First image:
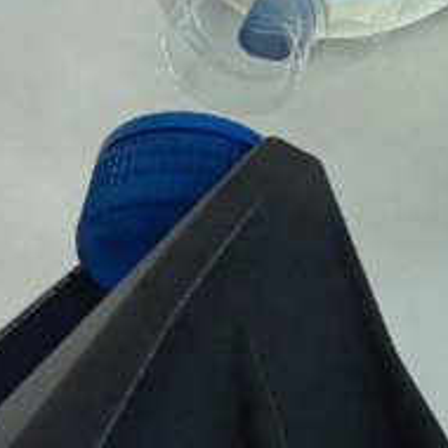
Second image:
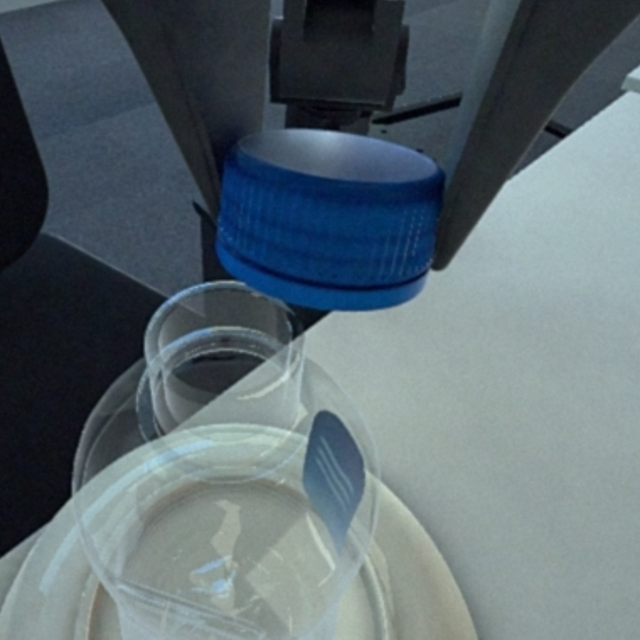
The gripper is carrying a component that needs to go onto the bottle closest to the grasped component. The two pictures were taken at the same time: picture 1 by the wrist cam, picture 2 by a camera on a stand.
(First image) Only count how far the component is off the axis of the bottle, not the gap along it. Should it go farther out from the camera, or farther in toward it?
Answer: Farther in toward the camera, 14.8 mm.

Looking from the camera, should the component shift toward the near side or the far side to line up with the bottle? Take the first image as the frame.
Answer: Near side

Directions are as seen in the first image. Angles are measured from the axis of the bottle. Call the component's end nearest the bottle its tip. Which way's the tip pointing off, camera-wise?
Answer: Toward the camera.

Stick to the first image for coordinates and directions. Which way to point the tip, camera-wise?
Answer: Away from the camera.

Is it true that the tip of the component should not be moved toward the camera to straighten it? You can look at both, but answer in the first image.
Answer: Yes

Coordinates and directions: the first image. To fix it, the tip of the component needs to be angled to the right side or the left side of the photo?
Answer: It needs to be angled to the right side.

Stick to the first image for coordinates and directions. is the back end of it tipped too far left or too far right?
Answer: right

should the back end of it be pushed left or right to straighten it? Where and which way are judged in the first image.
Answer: left
